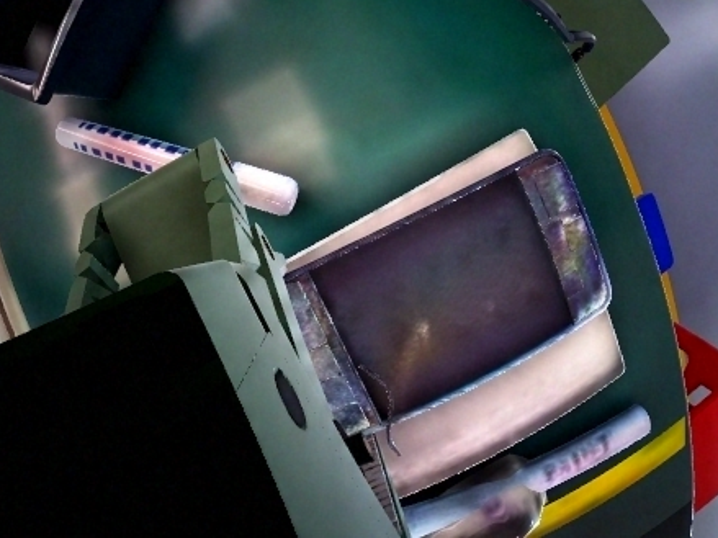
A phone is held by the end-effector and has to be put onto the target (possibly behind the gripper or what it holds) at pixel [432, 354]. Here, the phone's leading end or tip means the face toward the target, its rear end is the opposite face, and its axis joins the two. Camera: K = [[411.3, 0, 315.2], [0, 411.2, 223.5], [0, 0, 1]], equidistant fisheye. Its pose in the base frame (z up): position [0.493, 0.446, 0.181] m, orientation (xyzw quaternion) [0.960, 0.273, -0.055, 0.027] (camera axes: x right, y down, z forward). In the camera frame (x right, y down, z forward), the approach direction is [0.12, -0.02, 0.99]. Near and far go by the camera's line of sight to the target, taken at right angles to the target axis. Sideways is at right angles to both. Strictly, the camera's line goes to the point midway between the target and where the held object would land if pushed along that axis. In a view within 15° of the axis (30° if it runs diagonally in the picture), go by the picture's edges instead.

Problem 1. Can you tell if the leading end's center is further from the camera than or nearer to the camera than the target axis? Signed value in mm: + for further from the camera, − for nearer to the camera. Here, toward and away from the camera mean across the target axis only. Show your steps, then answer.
Leading end at (413, 317), target at (432, 354)
Gap along the axis ≈ 5.7 mm
Pushed straight on, it lands at (412, 314)
Its miss has a component of 45.4 px nearer to the camera
Scale that way ≈ 2.24 px/mm
Offset = 45.4 / 2.24 = 20.3 mm
Answer: -20.3
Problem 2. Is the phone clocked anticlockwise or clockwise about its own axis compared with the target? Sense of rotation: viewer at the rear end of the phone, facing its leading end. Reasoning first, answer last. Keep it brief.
Across its leading end, its midline runs from (228, 395) to (583, 224)
Matched to the target, that would run from (233, 405) to (579, 214)
So it's rolled about 3° clockwise
Answer: clockwise
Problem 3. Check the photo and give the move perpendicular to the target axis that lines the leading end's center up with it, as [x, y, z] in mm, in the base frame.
[17.5, -10.1, 0.0]
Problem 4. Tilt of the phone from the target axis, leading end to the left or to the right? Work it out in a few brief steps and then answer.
Leading end at (413, 317)
20 mm back along its center line: (422, 330)
If it were straight, that would be at (419, 331)
The difference has a component of 2.6 px to the right
At about 2.86 px/mm, that's 2.6 / 2.86 = 0.9 mm
Its rear end leans asin(0.9 / 20) = 3° that way, so its leading end points to the left
Answer: left
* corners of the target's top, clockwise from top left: (195, 309), (525, 126), (627, 372), (334, 523)
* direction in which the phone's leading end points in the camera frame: [0.08, 0.00, 1.00]
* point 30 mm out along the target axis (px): (445, 381)
